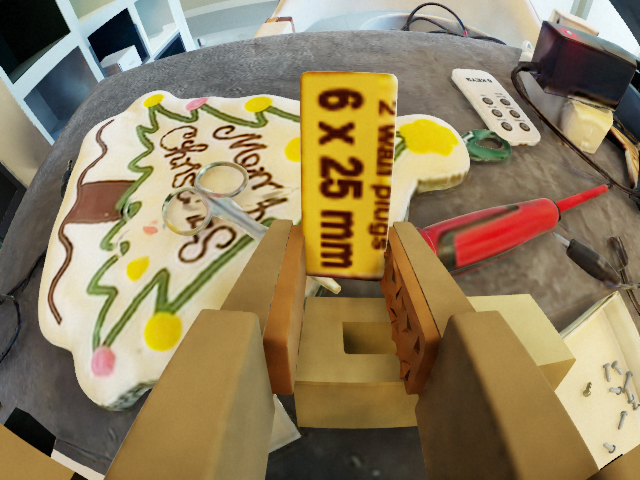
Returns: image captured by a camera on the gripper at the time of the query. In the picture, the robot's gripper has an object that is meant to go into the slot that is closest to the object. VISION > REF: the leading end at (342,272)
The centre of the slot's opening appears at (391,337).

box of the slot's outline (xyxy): [342, 321, 444, 354]
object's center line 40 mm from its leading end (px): (350,79)
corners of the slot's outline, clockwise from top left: (342,321), (433,321), (444,352), (342,354)
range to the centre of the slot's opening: 5.9 cm
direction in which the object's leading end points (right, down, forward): [-0.01, 0.90, 0.43]
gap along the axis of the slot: 4.9 mm
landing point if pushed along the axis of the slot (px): (342,290)
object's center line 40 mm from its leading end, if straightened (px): (348,79)

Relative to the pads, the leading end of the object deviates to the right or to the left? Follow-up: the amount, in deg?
left, 1°

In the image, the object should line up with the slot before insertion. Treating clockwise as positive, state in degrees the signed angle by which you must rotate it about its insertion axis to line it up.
-5°

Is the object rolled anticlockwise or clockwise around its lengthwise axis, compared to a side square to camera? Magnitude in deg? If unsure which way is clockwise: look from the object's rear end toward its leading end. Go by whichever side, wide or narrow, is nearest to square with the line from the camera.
clockwise, 3°

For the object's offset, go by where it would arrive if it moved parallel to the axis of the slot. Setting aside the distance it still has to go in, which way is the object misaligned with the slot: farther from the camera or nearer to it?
Farther

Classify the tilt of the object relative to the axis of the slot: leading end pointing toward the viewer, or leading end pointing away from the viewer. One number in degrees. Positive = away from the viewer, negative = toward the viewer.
-1

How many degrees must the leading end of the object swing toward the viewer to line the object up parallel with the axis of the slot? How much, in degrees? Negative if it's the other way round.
-1

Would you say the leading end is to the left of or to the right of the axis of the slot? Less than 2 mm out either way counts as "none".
left

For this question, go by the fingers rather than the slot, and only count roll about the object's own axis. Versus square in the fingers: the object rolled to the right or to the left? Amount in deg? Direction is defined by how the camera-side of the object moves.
left, 7°
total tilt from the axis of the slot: 2°
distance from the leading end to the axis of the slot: 18.0 mm
